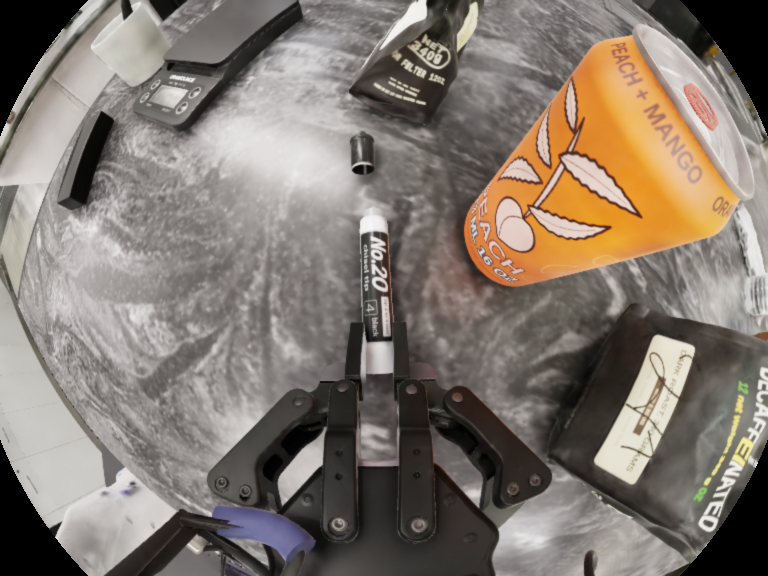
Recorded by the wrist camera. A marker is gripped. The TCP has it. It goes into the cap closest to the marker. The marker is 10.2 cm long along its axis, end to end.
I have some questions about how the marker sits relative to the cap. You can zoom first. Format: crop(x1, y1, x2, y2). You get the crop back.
crop(280, 150, 420, 290)
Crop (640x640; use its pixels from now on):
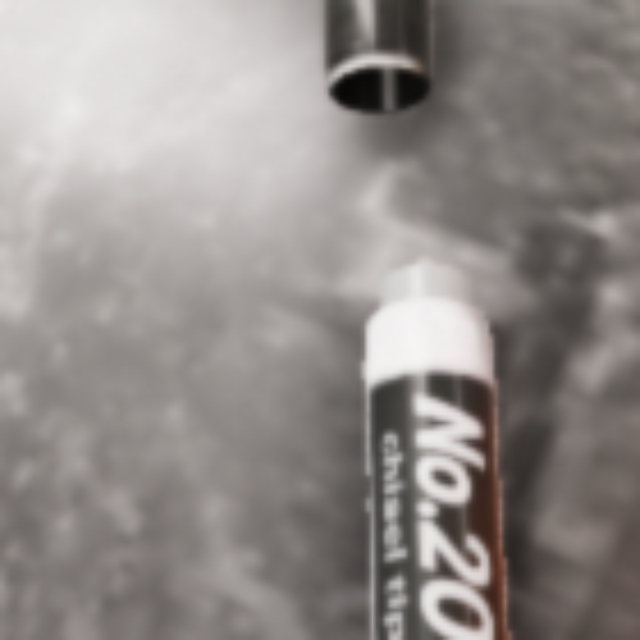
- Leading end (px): [425, 258]
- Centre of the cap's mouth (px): [380, 90]
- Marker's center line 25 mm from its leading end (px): [431, 422]
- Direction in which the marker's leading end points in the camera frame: [-0.05, -0.98, 0.21]
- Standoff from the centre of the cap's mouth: 26.5 mm
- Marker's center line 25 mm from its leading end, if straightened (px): [434, 429]
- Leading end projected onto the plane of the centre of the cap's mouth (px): [416, 96]
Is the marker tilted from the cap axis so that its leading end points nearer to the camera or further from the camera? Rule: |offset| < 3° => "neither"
Further
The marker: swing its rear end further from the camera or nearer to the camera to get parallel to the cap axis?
Further
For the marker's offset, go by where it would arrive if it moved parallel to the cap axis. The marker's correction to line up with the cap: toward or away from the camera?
Toward
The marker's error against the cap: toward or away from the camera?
Away
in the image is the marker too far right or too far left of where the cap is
too far right
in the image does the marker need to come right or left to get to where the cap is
left
